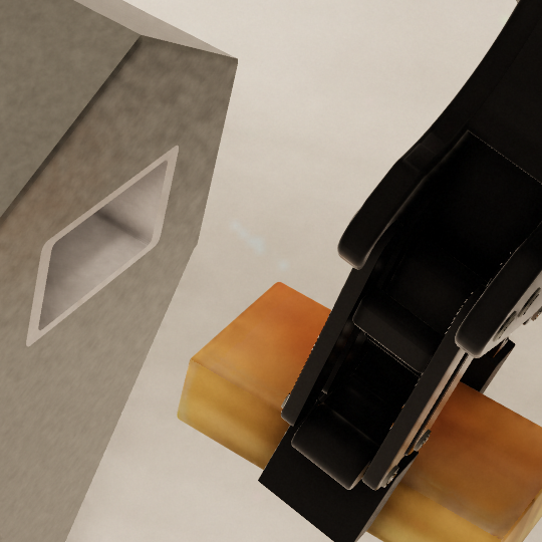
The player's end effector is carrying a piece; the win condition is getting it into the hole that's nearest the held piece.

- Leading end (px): (226, 346)
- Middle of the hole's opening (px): (104, 243)
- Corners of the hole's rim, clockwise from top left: (52, 244), (168, 157), (151, 243), (37, 333)
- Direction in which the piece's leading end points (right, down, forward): [-0.82, -0.44, 0.35]
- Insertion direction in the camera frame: [-0.82, -0.44, 0.36]
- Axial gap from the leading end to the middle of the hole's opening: 27.6 mm
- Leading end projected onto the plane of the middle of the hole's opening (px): (97, 273)

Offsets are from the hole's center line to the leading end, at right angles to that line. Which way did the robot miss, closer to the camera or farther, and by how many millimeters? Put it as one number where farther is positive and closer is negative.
+4.0 mm

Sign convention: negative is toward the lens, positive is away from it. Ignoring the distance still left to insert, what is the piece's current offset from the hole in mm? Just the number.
4.0

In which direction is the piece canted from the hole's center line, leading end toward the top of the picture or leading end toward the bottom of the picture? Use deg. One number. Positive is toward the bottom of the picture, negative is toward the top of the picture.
0

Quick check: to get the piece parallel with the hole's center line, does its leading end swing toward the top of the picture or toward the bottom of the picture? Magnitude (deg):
0 degrees

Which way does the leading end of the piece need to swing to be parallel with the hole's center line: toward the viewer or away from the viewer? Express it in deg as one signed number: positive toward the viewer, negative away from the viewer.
0

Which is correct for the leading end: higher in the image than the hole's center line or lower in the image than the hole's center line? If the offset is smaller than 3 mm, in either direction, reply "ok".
Lower
